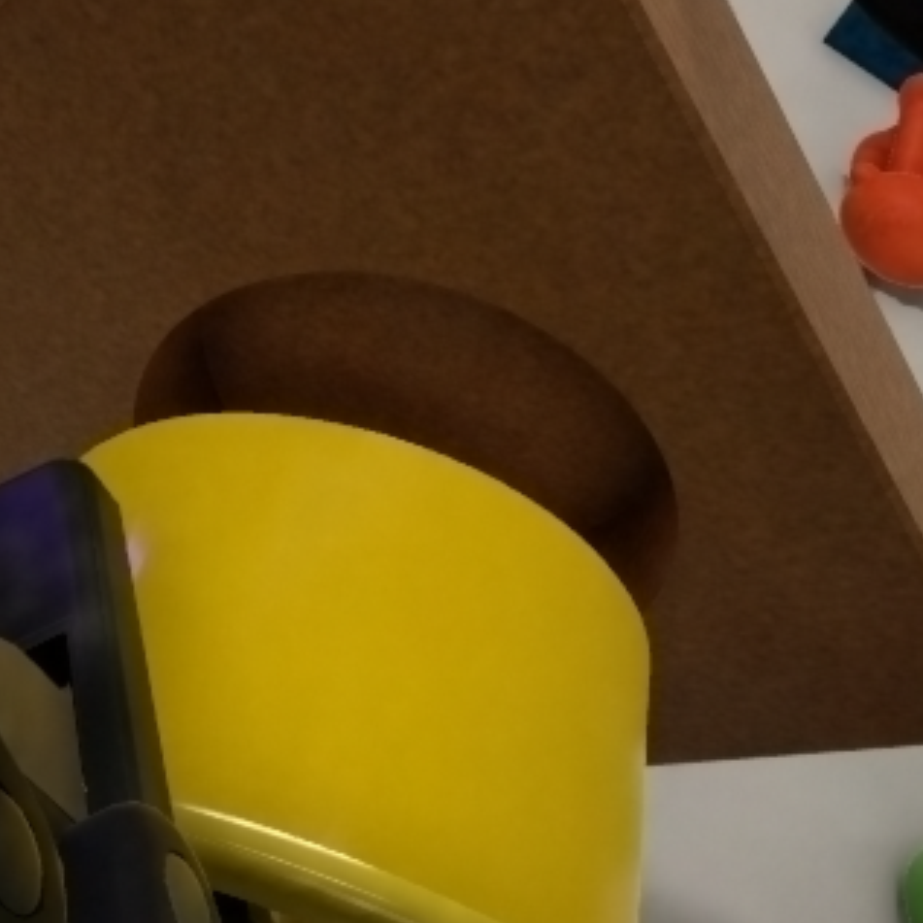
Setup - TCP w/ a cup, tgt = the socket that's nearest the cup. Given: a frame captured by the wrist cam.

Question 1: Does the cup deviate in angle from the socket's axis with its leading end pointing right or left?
Left
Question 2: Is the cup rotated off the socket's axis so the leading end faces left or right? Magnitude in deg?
Left, 4°
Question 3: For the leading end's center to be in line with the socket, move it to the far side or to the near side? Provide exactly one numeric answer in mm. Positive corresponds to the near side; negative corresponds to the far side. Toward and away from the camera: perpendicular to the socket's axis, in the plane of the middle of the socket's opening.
-10.6
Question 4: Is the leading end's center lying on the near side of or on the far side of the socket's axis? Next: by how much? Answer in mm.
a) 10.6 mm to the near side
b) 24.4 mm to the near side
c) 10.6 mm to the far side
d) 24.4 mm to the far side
a
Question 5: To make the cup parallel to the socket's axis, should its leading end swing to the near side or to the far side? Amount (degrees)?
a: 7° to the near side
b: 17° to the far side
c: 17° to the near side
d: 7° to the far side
d
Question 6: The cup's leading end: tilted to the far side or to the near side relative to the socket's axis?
Near side
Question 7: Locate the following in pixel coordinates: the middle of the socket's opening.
[384, 500]
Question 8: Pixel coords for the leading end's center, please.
[336, 597]
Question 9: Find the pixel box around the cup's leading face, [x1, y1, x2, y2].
[69, 402, 642, 739]
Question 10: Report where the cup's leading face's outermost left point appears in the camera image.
[67, 510]
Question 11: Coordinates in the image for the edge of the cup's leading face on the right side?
[620, 689]
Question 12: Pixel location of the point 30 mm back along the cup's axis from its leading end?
[265, 843]
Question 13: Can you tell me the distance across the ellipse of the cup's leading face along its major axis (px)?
592 px
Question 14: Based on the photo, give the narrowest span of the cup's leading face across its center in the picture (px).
299 px
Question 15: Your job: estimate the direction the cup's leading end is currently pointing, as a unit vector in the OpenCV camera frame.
[0.30, -0.74, 0.60]
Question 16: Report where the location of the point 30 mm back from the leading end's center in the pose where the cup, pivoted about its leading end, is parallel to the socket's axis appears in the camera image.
[252, 824]
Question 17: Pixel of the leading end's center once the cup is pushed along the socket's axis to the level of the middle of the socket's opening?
[392, 447]
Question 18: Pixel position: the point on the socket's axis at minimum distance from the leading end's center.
[330, 649]
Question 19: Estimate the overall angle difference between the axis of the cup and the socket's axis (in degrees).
8°
